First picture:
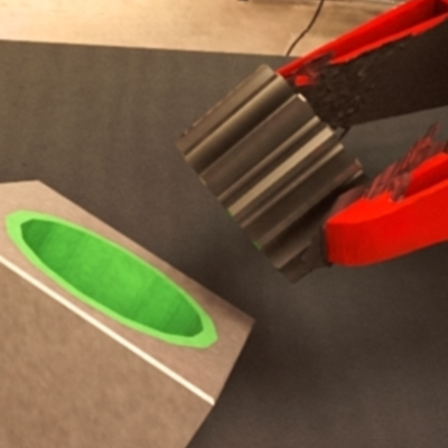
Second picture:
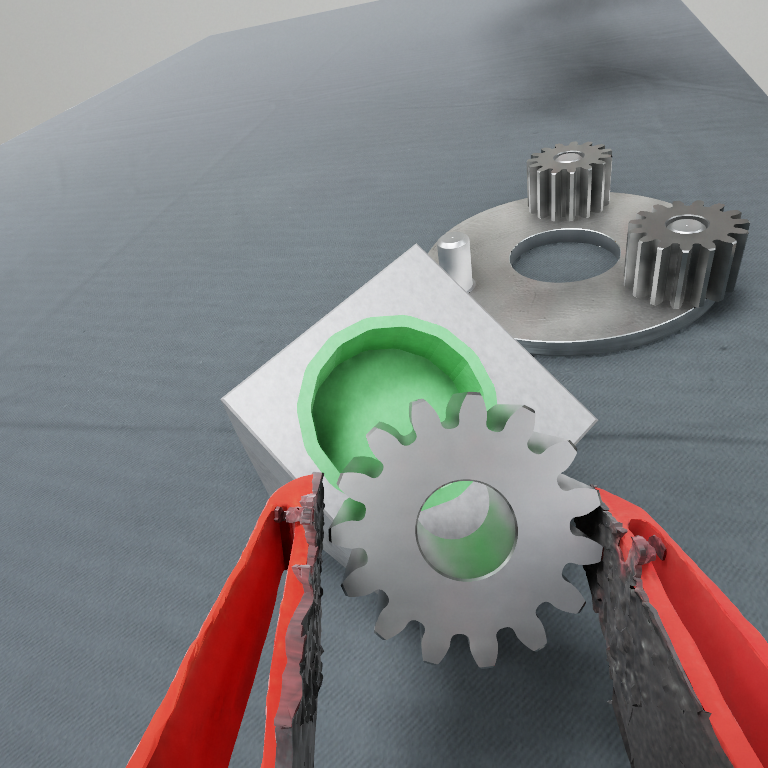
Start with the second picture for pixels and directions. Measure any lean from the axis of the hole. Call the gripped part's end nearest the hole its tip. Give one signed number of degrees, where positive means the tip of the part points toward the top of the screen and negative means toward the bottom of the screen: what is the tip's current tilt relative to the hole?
16
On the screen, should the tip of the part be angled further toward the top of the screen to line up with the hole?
No
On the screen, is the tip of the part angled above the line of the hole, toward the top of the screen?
Yes
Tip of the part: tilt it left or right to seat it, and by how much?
Left by 9°
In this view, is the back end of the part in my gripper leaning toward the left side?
Yes
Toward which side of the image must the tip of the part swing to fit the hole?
Left
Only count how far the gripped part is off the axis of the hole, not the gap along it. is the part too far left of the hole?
no
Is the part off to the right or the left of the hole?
It's off to the right.
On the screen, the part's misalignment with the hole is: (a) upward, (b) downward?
(b) downward
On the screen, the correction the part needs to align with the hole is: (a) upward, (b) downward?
(a) upward
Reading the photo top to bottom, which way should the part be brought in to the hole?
Toward the top
